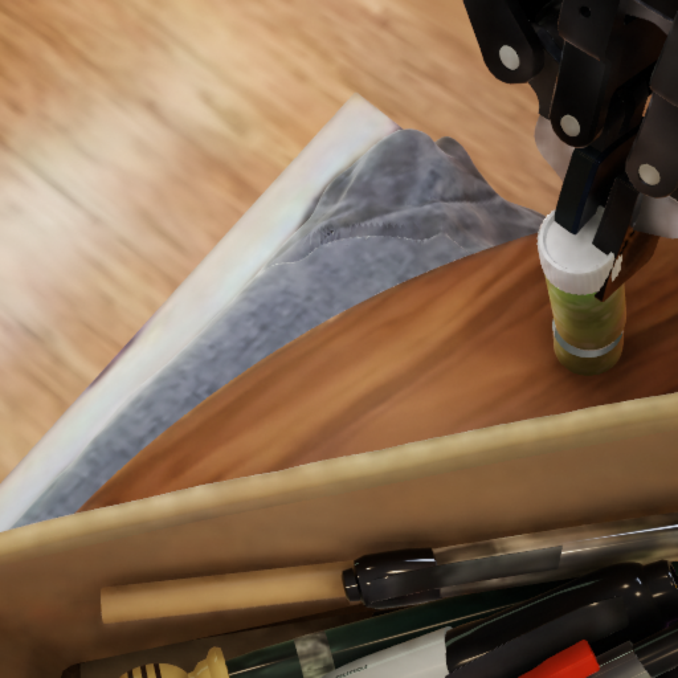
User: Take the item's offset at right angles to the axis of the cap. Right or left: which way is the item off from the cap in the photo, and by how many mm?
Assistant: Right, 0.7 mm
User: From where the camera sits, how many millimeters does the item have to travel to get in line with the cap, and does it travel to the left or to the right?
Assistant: 0.7 mm, to the left
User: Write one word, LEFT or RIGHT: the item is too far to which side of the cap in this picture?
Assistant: RIGHT
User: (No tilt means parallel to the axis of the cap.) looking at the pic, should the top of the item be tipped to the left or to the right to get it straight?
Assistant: right
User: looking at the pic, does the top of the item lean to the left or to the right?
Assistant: left
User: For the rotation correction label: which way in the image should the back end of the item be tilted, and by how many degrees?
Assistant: Right, 2°
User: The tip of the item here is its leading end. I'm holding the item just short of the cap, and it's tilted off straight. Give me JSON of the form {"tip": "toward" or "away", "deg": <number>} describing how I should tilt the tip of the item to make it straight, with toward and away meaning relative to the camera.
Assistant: {"tip": "toward", "deg": 3}
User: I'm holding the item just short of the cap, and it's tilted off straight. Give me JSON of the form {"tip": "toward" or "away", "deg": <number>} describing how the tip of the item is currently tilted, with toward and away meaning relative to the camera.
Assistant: {"tip": "away", "deg": 3}
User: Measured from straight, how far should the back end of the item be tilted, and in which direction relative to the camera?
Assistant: 3°, away from the camera
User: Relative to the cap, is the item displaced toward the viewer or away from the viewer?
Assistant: Away from the viewer
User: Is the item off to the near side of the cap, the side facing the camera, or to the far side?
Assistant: far
